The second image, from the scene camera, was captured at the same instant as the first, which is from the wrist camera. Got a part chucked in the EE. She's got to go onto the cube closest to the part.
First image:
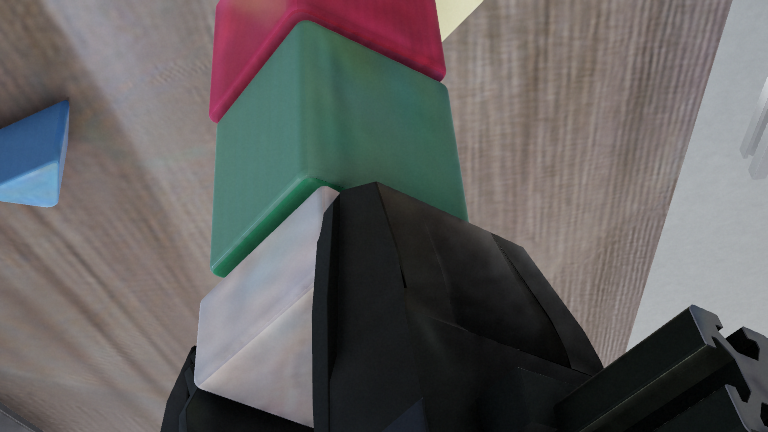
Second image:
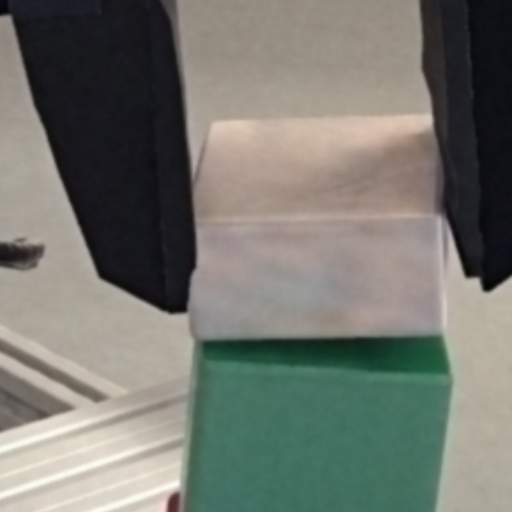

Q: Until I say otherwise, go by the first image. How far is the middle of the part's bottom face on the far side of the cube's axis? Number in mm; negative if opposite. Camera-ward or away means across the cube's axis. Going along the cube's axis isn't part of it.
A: 0.0

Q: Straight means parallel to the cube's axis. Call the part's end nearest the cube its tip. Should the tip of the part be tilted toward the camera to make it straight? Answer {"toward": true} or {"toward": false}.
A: {"toward": true}

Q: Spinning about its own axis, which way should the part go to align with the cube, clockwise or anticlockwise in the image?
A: It should go anticlockwise.

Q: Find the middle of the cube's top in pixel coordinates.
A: (339, 255)

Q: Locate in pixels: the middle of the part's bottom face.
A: (342, 284)

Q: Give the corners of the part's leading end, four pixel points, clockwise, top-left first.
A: (197, 298), (321, 178), (485, 269), (358, 365)

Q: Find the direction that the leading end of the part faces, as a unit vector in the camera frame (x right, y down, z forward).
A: [-0.09, -0.71, 0.70]

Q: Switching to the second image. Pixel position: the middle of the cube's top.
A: (322, 318)

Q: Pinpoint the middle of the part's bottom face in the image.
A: (324, 280)

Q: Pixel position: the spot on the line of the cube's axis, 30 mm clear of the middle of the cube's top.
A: (345, 78)

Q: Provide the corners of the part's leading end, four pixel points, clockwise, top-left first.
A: (216, 226), (449, 221), (446, 340), (188, 345)

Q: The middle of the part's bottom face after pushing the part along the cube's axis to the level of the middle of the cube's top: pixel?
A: (321, 318)

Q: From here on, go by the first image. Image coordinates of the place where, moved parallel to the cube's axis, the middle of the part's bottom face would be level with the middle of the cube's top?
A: (340, 255)

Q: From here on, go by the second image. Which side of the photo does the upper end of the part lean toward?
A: The left.

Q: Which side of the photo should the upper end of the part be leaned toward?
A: The right.

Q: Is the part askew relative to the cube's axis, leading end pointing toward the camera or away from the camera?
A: Away
